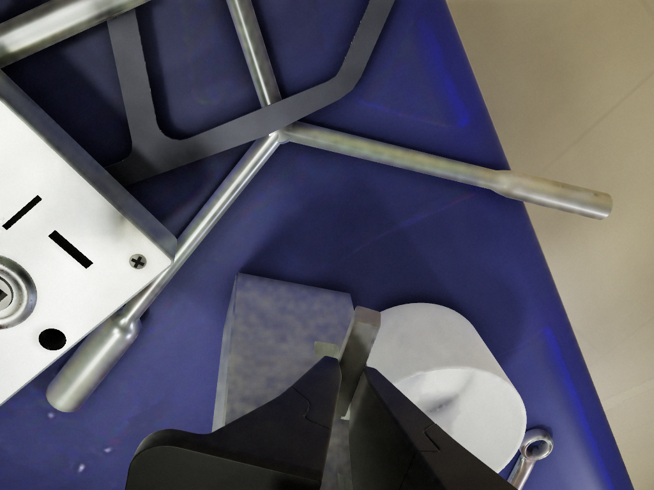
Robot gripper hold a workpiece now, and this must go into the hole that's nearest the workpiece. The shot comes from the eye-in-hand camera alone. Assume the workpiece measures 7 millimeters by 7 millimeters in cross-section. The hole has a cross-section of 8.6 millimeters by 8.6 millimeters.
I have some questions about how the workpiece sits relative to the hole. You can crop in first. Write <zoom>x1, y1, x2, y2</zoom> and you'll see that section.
<zoom>220, 280, 400, 460</zoom>
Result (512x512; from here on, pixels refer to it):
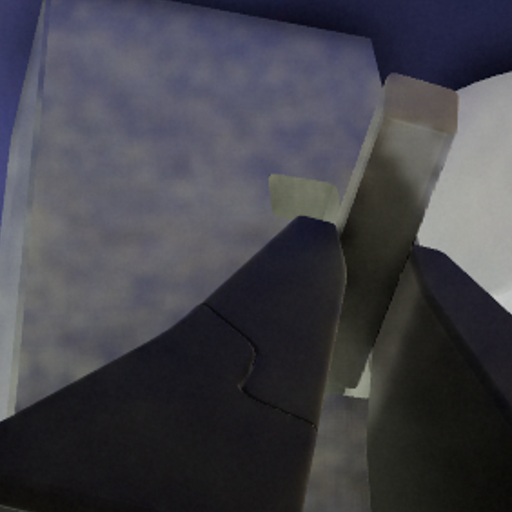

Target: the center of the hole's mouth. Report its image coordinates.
(329, 364)

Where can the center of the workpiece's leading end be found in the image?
(326, 358)

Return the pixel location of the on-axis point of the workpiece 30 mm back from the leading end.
(413, 126)

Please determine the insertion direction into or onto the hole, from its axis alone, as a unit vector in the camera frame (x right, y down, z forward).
[-0.26, 0.87, 0.41]

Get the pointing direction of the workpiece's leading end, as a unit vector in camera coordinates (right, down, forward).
[-0.26, 0.84, 0.48]

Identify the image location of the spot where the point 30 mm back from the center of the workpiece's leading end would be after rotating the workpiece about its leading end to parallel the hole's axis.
(412, 112)

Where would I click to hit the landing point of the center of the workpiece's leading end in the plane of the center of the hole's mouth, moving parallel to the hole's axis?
(316, 386)

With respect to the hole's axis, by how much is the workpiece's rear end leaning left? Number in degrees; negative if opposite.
-1

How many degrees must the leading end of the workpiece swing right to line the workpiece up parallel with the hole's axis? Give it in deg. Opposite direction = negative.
1

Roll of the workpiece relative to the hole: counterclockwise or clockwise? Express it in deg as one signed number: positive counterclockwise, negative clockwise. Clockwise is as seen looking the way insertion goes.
-11

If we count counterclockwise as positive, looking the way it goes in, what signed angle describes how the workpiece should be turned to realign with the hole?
11°

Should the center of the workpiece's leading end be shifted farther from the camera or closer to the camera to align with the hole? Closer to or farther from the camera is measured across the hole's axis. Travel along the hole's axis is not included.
farther

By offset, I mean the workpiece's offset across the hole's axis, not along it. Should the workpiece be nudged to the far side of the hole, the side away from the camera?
Yes

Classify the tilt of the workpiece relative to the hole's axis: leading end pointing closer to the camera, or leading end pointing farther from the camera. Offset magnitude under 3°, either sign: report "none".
farther

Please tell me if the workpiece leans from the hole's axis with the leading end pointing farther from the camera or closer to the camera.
farther
